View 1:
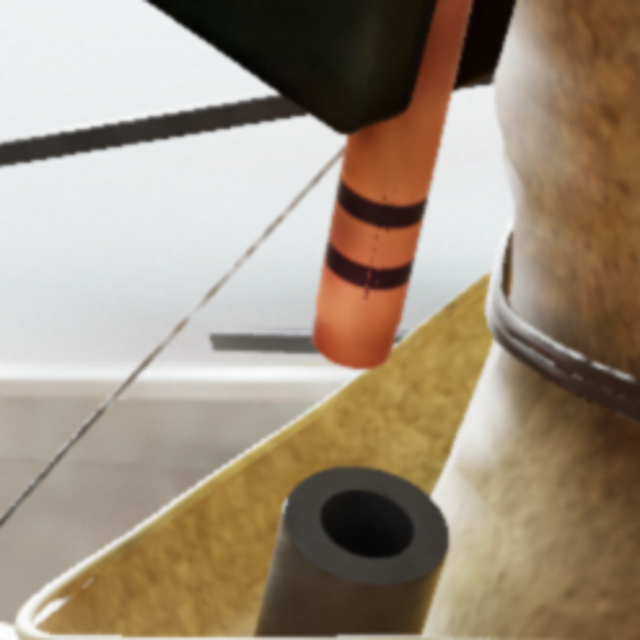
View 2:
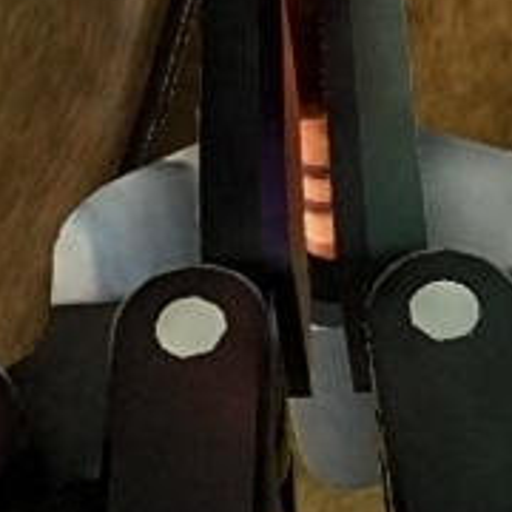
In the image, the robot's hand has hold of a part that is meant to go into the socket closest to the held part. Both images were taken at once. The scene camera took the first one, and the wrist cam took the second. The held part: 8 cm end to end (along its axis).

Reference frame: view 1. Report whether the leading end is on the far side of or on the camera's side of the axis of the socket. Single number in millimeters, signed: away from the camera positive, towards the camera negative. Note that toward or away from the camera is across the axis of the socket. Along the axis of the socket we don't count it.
3.4
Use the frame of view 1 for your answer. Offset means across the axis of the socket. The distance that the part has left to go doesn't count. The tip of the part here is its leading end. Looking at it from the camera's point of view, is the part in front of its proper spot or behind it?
behind
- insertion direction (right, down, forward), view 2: [0.03, 0.63, 0.78]
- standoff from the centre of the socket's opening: 17.8 mm
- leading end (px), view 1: [350, 346]
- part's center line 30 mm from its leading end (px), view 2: [311, 61]
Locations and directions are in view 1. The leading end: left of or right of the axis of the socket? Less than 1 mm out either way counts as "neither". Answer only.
left
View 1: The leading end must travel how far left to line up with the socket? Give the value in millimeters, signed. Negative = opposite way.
-5.6
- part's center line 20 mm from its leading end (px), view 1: [389, 161]
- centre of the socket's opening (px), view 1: [367, 523]
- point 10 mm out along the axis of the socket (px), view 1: [387, 447]
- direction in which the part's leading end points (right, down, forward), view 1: [-0.12, 0.76, 0.64]
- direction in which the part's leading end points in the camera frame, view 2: [0.03, 0.60, 0.80]
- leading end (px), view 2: [331, 231]
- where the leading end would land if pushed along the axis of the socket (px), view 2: [340, 316]
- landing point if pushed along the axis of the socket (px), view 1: [316, 485]
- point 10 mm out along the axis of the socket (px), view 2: [329, 223]
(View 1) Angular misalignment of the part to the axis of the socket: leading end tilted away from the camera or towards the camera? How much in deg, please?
towards, 1.3°
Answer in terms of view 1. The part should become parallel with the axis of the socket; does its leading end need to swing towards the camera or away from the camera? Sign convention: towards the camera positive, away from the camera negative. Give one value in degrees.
-1.3
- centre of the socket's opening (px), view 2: [334, 271]
